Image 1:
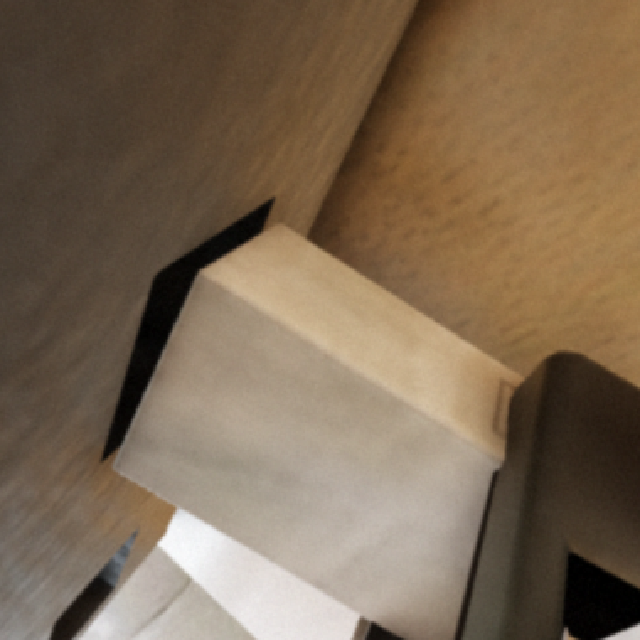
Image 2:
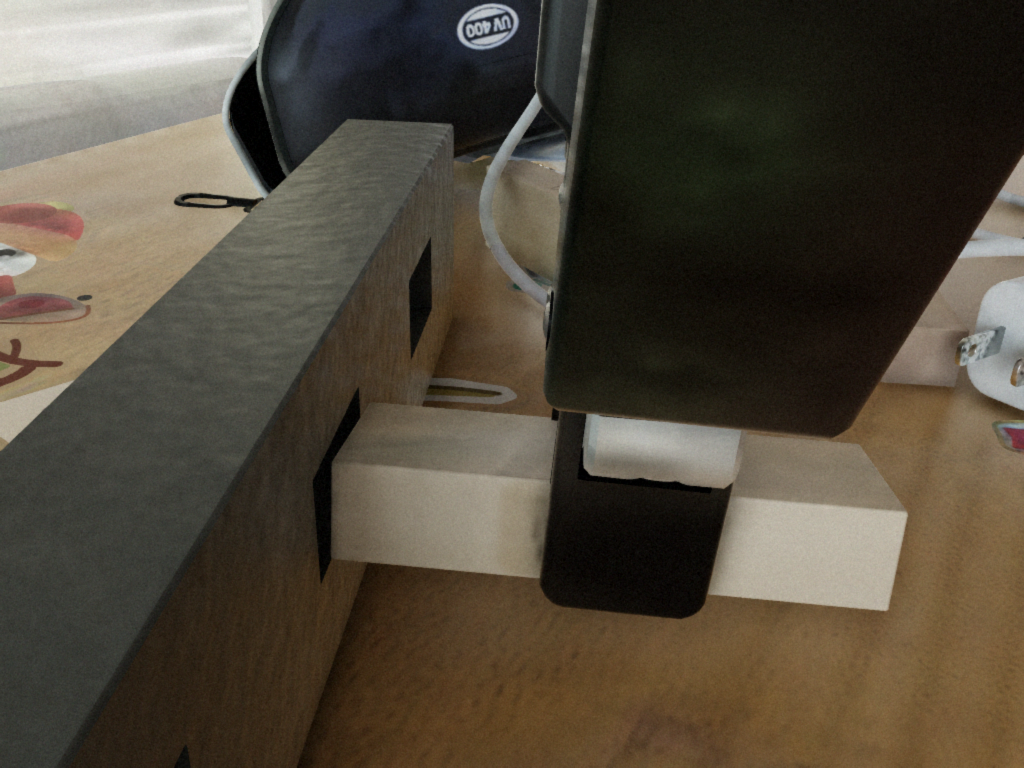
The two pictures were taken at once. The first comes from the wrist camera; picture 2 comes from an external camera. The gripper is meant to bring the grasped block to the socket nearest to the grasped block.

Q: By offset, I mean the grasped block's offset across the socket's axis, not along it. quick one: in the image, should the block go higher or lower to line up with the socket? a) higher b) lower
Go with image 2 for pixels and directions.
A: b
